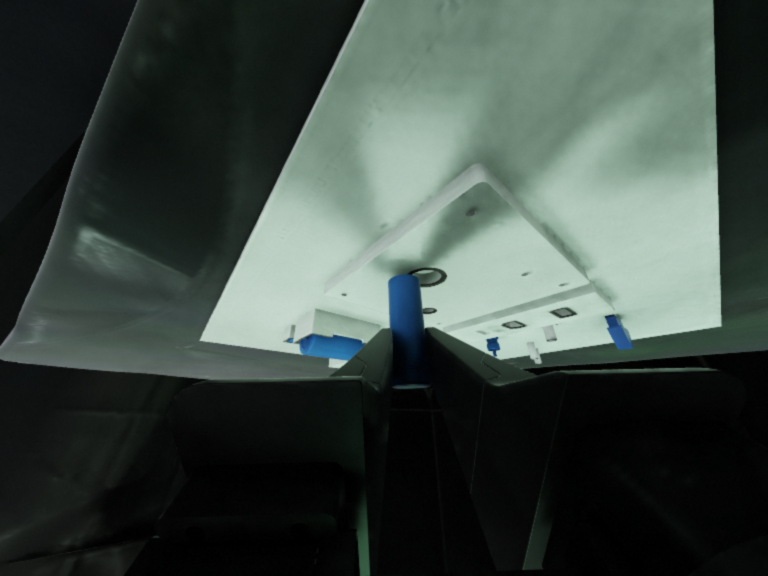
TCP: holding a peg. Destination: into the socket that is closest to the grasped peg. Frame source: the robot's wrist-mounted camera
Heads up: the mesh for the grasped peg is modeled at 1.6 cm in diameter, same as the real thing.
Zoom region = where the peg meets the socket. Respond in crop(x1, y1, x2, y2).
crop(320, 210, 550, 440)
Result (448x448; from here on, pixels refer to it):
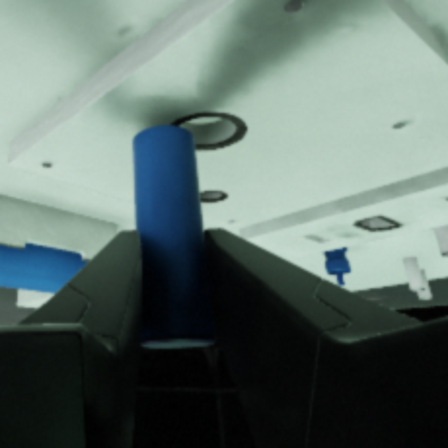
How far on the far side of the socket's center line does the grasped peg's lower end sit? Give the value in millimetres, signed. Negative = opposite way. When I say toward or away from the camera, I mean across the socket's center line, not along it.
-9
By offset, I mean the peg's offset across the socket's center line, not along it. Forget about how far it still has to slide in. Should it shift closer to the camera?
No
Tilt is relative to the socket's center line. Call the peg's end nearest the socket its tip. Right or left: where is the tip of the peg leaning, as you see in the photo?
left
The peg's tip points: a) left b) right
a
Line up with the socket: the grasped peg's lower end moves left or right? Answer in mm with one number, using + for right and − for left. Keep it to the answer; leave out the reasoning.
11
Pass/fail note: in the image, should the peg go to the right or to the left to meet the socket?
To the right
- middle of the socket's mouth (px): (205, 132)
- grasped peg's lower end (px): (163, 139)
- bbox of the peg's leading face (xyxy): [132, 123, 194, 153]
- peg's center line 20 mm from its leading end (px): (168, 213)
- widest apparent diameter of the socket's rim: 63 px
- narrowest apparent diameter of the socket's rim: 29 px
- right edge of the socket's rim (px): (237, 130)
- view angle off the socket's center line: 61.4°
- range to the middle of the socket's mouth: 13.4 cm
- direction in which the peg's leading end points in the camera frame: [-0.02, -0.89, 0.45]
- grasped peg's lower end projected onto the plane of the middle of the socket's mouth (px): (162, 118)
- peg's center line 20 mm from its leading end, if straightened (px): (165, 213)
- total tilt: 1.6°
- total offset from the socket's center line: 15 mm
